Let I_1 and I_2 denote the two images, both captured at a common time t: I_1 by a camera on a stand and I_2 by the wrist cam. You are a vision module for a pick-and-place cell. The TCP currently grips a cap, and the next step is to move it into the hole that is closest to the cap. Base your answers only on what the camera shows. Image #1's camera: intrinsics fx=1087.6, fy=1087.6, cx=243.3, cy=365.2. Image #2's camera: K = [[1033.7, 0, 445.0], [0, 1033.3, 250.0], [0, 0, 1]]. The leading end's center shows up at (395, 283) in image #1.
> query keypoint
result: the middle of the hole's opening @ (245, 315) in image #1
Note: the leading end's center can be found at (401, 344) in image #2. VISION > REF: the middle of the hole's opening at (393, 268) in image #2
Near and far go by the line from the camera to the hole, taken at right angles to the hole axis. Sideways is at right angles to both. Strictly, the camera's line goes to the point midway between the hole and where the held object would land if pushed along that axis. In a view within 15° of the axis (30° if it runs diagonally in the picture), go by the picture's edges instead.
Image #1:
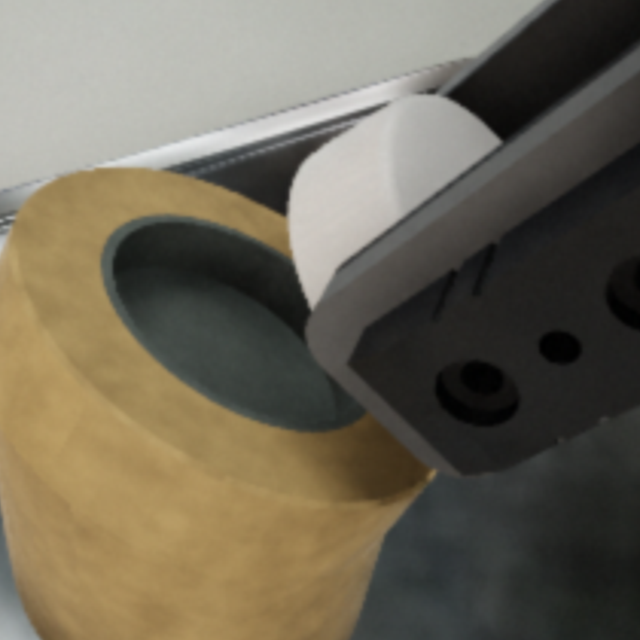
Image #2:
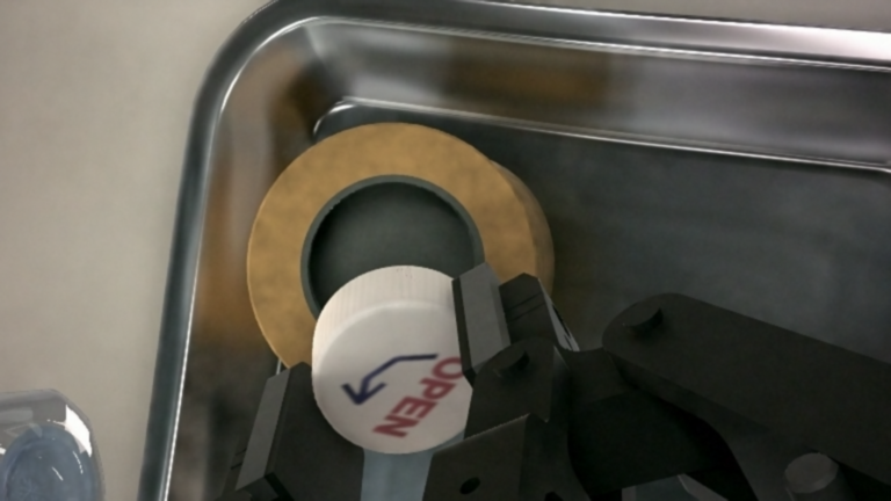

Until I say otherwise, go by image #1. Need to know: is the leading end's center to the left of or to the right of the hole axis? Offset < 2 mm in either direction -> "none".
right

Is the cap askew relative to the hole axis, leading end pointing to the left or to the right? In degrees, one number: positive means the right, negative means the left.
-22

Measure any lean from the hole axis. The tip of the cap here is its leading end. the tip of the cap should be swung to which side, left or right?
right

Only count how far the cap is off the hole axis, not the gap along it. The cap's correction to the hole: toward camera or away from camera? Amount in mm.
Away from camera, 4.8 mm.

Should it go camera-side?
No.

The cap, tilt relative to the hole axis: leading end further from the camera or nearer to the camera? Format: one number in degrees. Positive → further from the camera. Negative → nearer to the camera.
10

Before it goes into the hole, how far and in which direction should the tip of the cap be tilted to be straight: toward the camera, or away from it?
10° toward the camera
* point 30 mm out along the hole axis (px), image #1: (379, 102)
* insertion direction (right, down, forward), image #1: [-0.45, 0.70, 0.55]
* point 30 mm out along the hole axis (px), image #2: (397, 279)
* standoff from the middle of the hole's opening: 16.4 mm
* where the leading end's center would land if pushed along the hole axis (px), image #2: (398, 332)
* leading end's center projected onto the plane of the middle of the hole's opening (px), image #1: (318, 390)

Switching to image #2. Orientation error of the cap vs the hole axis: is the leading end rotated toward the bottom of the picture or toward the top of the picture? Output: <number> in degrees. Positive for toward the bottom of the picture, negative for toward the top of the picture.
-24

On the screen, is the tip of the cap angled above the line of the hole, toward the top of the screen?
Yes
